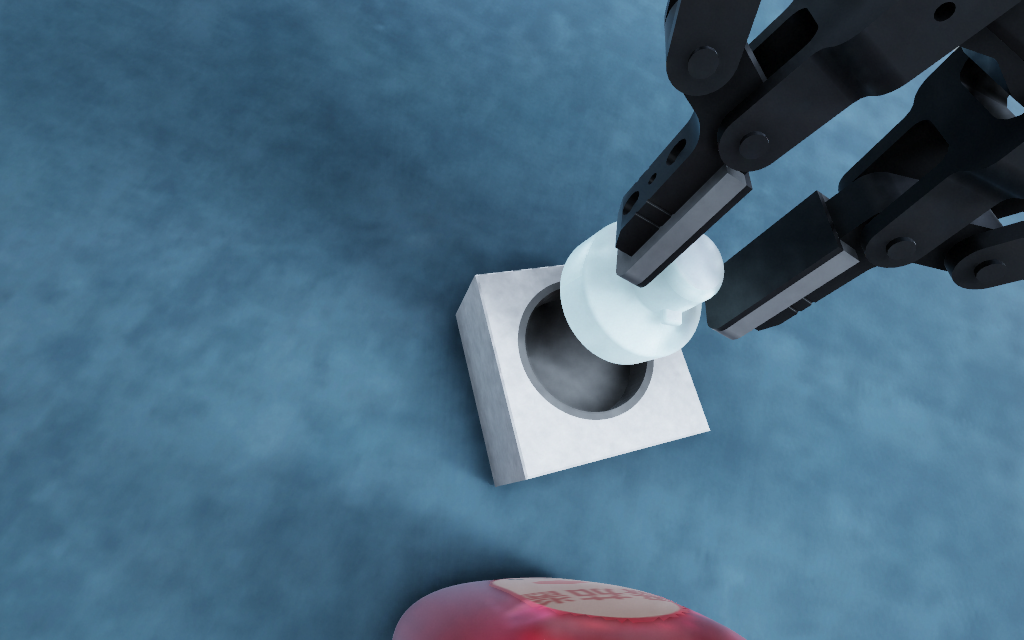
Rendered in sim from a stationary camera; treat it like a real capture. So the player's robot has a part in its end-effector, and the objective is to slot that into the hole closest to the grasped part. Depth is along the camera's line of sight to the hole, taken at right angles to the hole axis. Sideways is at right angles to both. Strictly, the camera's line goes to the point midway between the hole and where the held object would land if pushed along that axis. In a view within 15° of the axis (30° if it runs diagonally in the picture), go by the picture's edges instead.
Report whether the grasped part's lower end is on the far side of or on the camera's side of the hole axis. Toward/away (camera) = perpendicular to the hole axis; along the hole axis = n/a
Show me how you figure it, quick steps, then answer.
Leading end at (617, 299), hole at (588, 346)
Gap along the axis ≈ 14.8 mm
Pushed straight in, it lands at (597, 316)
Its miss has a component of 26.5 px away from the camera
Scale that way ≈ 2.54 px/mm
Offset = 26.5 / 2.54 = 10.4 mm
Answer: far side
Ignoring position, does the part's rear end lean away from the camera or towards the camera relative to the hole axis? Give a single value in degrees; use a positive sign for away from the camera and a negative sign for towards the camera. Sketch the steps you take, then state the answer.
If it were straight, the part would be seen about 36° from end-on
It's seen about 39° from end-on
Its rear end leans 39 - 36 = 3° away from the camera, so its leading end points towards the camera
Answer: 3
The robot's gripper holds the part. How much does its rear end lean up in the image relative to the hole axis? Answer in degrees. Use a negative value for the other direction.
-9
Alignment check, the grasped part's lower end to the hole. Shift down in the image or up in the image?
down
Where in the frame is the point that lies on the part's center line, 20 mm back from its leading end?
(658, 280)
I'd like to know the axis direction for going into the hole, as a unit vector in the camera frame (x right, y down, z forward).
[-0.28, 0.35, 0.90]
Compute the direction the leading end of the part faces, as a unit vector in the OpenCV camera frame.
[-0.39, 0.23, 0.89]
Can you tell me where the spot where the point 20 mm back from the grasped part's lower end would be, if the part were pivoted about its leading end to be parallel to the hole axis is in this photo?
(650, 271)
